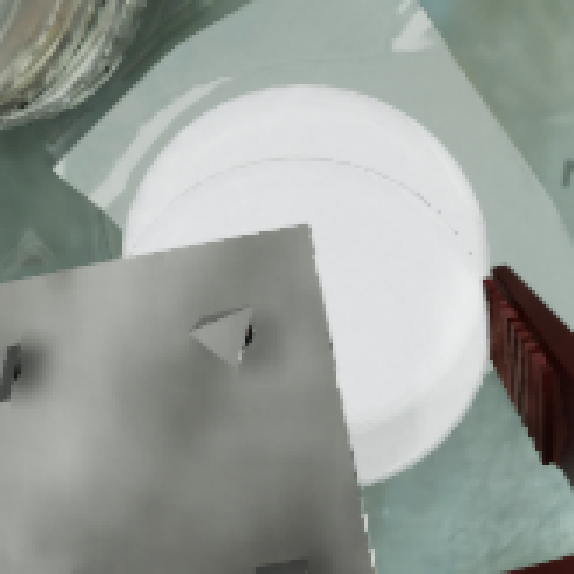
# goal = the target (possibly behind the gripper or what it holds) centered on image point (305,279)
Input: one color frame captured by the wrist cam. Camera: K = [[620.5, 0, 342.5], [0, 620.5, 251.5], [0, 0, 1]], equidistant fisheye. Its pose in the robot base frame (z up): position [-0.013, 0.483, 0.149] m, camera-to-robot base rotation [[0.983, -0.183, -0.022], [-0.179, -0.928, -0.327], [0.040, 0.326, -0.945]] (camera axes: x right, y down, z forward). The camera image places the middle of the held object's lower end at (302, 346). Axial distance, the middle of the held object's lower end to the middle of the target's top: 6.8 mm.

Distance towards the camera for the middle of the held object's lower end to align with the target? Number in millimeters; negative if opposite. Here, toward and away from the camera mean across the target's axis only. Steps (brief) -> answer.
Leading end at (302, 346), target at (305, 279)
Gap along the axis ≈ 6.8 mm
Pushed straight on, it lands at (302, 333)
Its miss has a component of 53.5 px further from the camera
Scale that way ≈ 4.01 px/mm
Offset = 53.5 / 4.01 = 13.3 mm
=> 13.3
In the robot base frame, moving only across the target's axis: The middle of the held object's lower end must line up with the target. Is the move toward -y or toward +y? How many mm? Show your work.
Move to the right ≈ 0.0 mm, along [0.97, -0.24, 0.00]
Move further from the camera ≈ -13.4 mm, along [-0.24, -0.97, 0.00]
y: 0.0 × -0.24 + -13.4 × -0.97 = 13.0 mm
=> 13.0 mm +y
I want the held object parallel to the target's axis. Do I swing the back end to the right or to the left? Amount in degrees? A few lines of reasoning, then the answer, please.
Leading end at (302, 346)
10 mm back along its center line: (301, 370)
If it were straight, that would be at (301, 369)
The difference has a component of 0.5 px to the right
At about 4.82 px/mm, that's 0.5 / 4.82 = 0.1 mm
Its back end leans asin(0.1 / 10) = 1° that way, so its leading end points to the left
=> 1° left
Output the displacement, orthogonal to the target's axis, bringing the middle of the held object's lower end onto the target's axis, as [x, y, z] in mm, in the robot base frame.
[3.2, 13.0, 0.0]
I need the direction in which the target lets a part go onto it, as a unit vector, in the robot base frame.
[0.00, 0.00, -1.00]
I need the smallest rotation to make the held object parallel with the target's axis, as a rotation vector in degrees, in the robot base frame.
[-2, 0, 0]
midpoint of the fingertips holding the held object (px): (299, 350)
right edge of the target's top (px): (491, 287)
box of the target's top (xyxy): [119, 86, 491, 434]
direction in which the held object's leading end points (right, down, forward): [-0.05, -0.35, 0.93]
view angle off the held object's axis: 29°
